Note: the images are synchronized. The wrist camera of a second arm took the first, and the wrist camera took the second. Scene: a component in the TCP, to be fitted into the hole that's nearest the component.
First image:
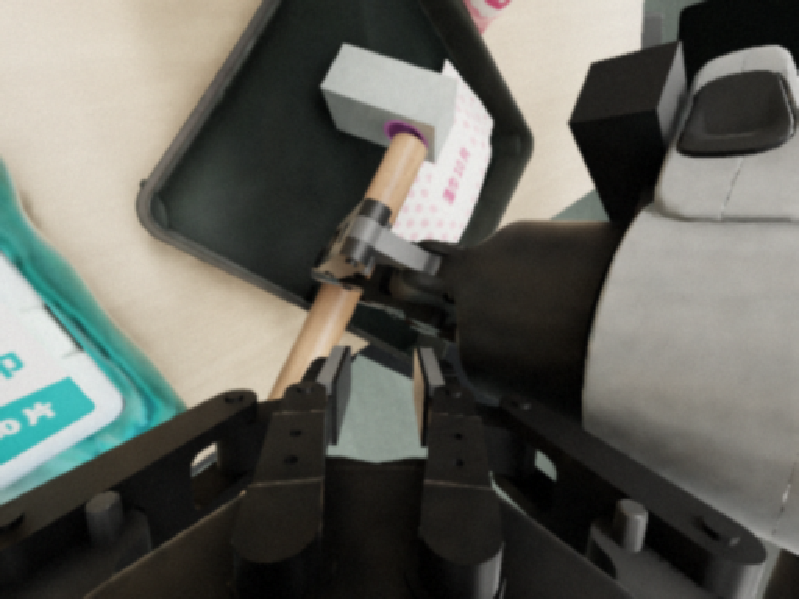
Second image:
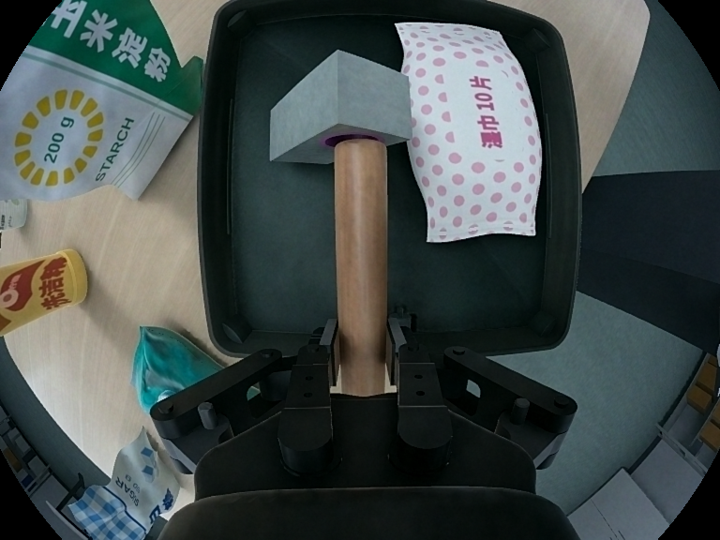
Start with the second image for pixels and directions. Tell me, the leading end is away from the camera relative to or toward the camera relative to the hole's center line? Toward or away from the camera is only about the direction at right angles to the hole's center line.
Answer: Toward

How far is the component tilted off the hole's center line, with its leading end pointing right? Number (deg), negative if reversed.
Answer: 1

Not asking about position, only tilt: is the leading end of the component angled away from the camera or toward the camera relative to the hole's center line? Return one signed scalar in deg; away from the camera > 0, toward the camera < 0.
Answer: 1
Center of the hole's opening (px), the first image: (405, 137)
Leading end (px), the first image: (410, 144)
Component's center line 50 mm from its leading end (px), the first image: (381, 207)
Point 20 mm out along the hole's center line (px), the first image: (393, 162)
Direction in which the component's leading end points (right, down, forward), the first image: [0.40, -0.90, 0.17]
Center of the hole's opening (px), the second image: (351, 141)
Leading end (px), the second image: (360, 144)
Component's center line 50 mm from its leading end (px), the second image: (361, 246)
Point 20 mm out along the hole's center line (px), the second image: (352, 180)
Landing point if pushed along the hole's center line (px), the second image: (360, 140)
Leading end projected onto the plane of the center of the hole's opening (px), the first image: (412, 141)
